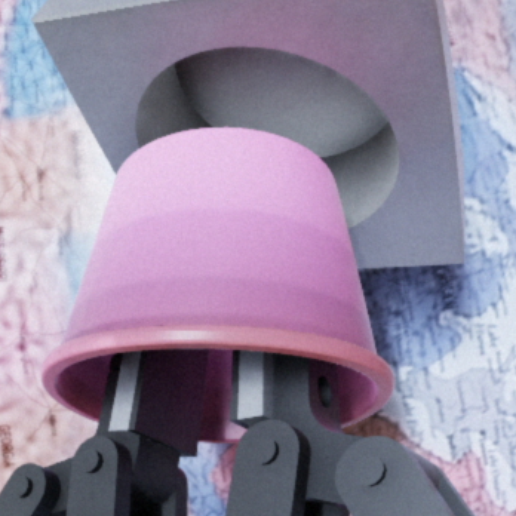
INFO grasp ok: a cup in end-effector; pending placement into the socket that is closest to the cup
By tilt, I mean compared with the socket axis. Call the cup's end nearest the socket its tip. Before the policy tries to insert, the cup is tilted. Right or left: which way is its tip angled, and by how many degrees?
Left, 14 degrees
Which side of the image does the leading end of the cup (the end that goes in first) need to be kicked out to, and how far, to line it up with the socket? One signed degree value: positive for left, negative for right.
-14°
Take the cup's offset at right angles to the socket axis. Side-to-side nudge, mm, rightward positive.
5.8 mm
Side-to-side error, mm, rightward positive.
-5.8 mm
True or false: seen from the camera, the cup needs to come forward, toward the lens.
True
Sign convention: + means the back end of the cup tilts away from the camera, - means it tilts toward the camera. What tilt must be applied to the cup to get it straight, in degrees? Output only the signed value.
-2
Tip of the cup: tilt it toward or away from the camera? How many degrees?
Away, 2°
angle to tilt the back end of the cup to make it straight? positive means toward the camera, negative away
+2°
